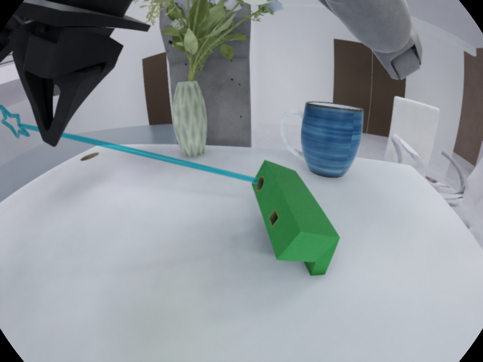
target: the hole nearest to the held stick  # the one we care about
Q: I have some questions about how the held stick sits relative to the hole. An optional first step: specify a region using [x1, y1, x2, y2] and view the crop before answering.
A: [200, 140, 300, 240]
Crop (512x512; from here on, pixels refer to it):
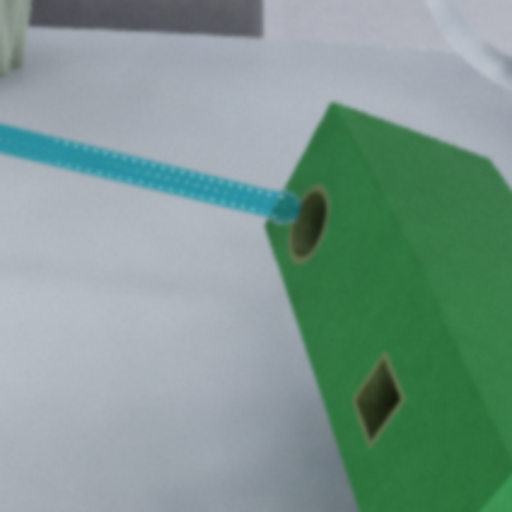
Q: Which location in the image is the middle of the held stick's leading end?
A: (298, 210)
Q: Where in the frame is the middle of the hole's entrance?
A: (308, 224)
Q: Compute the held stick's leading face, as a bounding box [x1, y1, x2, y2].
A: [292, 196, 305, 225]
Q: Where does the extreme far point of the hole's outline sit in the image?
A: (294, 219)
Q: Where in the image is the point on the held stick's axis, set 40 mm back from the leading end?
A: (31, 146)
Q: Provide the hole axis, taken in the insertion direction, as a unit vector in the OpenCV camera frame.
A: [0.90, 0.26, 0.34]
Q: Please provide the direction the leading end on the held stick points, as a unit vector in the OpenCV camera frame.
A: [0.92, 0.22, 0.31]
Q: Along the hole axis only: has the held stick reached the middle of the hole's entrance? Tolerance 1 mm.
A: Yes
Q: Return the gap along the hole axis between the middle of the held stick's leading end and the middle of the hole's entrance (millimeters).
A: 1 mm
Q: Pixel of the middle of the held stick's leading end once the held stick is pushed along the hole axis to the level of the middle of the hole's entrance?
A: (303, 212)
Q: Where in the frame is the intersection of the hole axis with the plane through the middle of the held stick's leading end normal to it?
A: (303, 222)
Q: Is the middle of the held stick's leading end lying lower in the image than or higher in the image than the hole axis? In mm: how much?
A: Higher, 1 mm
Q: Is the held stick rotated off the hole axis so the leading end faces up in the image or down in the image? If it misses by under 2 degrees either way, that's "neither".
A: Up
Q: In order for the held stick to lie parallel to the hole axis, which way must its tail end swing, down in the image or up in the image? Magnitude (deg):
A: Up, 3 degrees
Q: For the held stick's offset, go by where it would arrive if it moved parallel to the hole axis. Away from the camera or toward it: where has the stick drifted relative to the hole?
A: Away from it
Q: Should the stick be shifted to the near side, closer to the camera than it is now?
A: Yes
